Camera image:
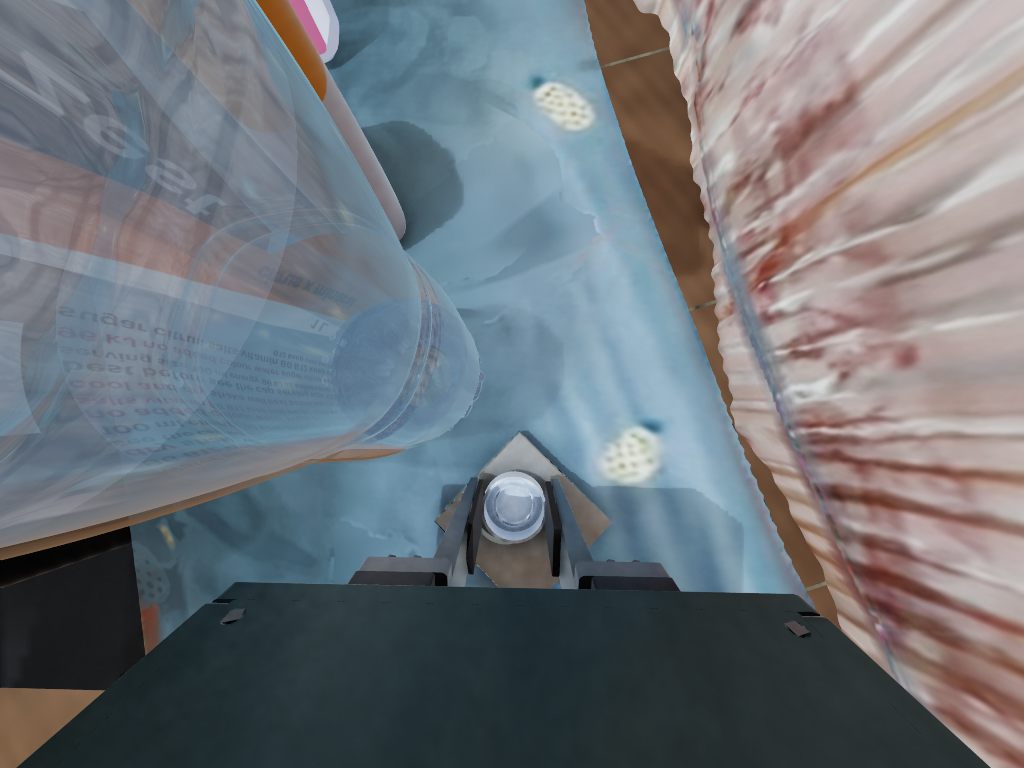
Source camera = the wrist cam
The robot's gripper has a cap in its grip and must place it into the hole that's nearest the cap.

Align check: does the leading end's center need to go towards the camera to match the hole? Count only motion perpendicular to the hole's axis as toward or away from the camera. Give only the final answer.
No
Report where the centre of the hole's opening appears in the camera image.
[505, 511]
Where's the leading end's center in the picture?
[514, 501]
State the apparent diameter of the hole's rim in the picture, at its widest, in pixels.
65 px
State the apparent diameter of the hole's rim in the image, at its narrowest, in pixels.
63 px
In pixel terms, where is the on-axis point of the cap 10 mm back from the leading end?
[514, 508]
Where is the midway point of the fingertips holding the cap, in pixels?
[514, 499]
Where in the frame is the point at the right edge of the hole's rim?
[537, 512]
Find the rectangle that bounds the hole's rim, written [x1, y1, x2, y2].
[474, 479, 537, 544]
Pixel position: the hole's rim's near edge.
[506, 479]
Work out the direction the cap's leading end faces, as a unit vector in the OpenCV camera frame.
[0.01, 0.03, 1.00]
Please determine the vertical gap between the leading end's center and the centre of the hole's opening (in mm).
4.6 mm
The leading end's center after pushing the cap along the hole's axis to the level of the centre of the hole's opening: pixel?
[514, 499]
